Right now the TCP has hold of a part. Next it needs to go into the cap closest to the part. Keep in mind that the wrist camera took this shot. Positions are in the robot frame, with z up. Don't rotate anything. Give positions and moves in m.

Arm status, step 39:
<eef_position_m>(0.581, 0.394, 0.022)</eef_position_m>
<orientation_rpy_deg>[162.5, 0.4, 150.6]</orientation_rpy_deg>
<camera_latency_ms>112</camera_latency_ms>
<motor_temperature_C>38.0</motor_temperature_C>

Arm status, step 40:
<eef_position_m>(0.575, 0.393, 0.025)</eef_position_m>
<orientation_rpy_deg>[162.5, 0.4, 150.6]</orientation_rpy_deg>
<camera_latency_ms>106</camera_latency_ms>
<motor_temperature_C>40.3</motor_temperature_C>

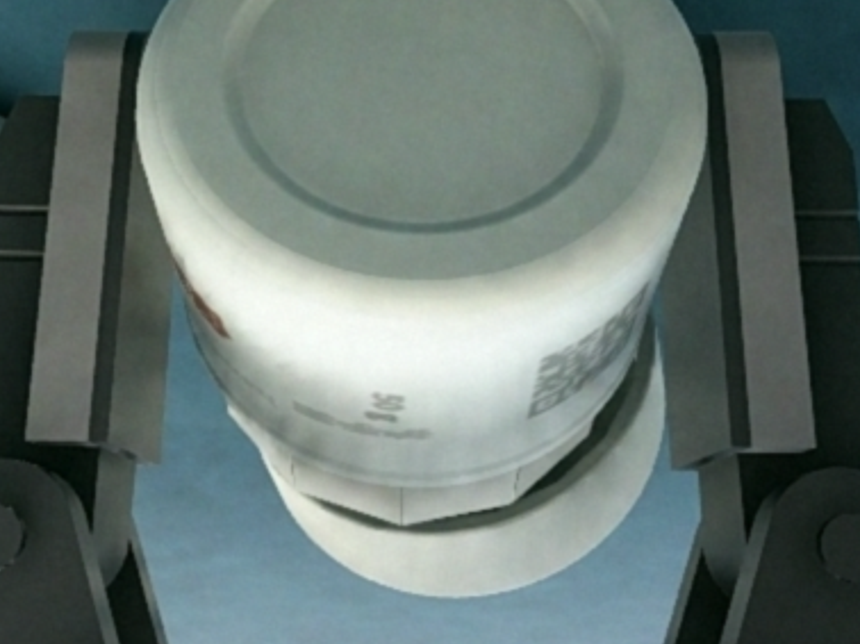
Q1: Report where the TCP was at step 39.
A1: (0.581, 0.394, 0.022)
